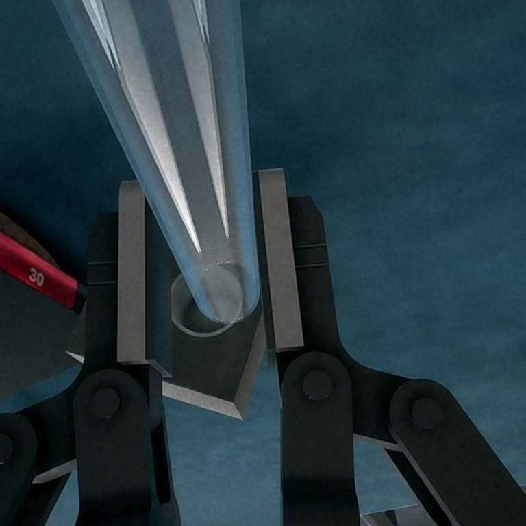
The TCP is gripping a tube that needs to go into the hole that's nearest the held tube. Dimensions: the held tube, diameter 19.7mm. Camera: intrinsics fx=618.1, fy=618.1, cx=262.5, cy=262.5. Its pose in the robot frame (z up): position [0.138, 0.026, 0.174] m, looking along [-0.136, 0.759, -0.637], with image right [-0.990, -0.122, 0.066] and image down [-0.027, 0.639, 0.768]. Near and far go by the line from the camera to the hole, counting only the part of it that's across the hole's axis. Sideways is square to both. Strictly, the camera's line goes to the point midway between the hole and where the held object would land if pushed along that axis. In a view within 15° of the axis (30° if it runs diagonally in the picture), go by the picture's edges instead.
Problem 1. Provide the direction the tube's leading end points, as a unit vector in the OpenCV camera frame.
[0.01, 0.30, 0.95]
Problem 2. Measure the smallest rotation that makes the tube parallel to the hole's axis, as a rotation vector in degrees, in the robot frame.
[3, 1, 1]
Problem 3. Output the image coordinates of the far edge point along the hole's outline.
(194, 269)
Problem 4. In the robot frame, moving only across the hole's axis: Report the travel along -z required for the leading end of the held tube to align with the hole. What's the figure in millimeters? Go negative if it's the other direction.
-1
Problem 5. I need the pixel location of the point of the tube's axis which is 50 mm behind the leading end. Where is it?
(212, 235)
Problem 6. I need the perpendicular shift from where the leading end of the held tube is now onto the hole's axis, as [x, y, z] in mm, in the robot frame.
[6.9, 1.7, 1.1]
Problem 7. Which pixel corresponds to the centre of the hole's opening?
(205, 299)
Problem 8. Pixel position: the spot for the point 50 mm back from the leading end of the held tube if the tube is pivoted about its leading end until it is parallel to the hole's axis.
(207, 223)
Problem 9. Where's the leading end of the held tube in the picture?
(227, 292)
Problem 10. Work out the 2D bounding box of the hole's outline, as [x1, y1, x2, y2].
[170, 267, 239, 333]
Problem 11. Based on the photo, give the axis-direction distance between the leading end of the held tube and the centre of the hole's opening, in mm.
2 mm
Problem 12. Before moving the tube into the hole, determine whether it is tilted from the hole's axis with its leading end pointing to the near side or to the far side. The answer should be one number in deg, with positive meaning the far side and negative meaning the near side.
4
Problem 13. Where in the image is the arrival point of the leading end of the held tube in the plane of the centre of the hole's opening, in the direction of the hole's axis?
(227, 293)
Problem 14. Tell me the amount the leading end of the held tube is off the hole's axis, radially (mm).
7 mm
